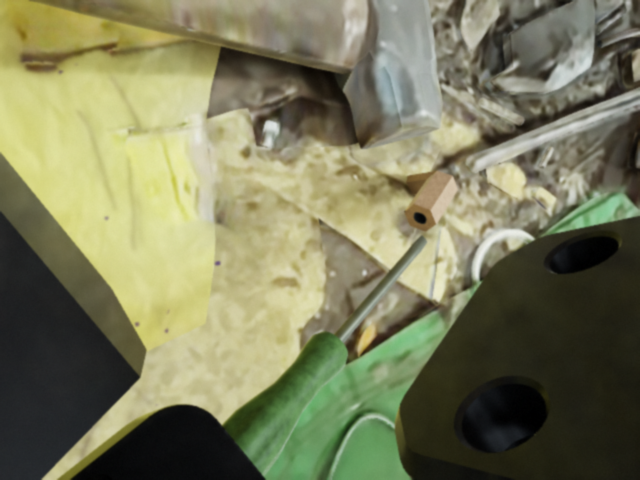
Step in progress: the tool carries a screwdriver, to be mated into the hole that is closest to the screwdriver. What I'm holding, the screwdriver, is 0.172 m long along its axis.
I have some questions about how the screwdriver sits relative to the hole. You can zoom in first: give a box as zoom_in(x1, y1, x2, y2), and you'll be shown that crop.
zoom_in(380, 200, 480, 300)
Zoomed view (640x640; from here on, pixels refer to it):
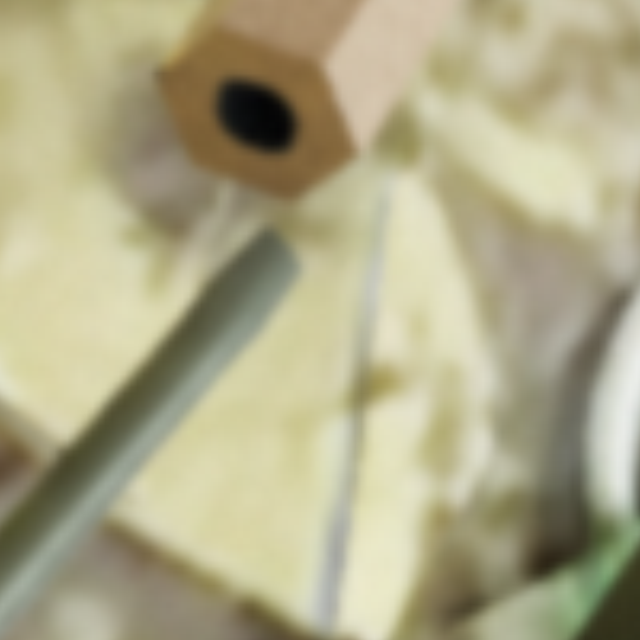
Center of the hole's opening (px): (256, 116)
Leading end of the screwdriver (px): (285, 247)
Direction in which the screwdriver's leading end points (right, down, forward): [0.60, -0.54, 0.59]
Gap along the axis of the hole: 9.5 mm
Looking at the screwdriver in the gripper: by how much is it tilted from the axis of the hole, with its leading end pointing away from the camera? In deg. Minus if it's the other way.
1
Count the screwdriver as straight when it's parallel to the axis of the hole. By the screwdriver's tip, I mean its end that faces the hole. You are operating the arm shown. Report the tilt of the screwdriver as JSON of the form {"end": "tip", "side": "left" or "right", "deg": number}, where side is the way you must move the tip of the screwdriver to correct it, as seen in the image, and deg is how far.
{"end": "tip", "side": "left", "deg": 6}
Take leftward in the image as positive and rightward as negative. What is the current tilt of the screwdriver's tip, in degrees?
-6°
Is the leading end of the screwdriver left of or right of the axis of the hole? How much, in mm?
Right, 6.9 mm
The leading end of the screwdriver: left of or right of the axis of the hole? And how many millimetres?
Right, 6.9 mm
